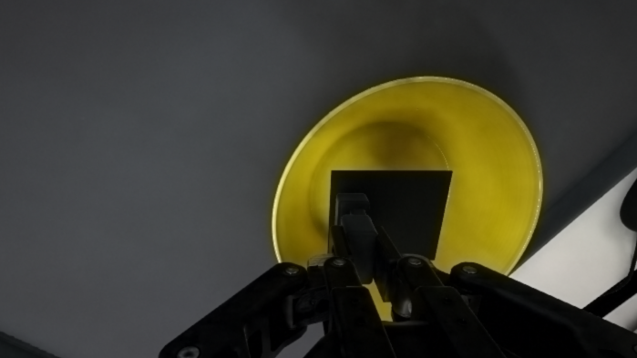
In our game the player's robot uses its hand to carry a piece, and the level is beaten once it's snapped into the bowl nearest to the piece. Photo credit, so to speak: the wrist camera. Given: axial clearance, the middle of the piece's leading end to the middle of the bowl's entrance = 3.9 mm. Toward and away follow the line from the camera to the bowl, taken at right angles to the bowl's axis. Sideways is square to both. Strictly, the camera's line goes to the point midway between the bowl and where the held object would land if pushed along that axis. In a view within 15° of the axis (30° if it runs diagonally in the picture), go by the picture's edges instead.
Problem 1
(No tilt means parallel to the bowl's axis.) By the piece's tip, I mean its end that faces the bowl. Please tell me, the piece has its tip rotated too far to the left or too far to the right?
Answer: Too far to the right.
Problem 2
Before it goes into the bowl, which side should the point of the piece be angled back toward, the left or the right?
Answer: It should be angled back toward the left.
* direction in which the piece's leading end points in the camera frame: [0.01, -0.42, 0.91]
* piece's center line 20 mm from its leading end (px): (393, 231)
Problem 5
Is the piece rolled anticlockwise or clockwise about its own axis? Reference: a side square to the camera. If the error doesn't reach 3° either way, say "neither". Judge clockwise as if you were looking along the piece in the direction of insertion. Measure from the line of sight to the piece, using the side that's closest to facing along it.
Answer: clockwise
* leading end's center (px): (385, 217)
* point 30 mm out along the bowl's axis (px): (428, 246)
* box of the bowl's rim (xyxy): [277, 82, 539, 329]
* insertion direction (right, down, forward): [-0.06, -0.39, 0.92]
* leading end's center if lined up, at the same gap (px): (410, 227)
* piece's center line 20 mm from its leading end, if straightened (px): (396, 230)
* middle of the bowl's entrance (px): (408, 225)
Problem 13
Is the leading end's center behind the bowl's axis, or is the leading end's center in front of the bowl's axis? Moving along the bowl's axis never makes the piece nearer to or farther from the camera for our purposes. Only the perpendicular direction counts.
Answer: in front
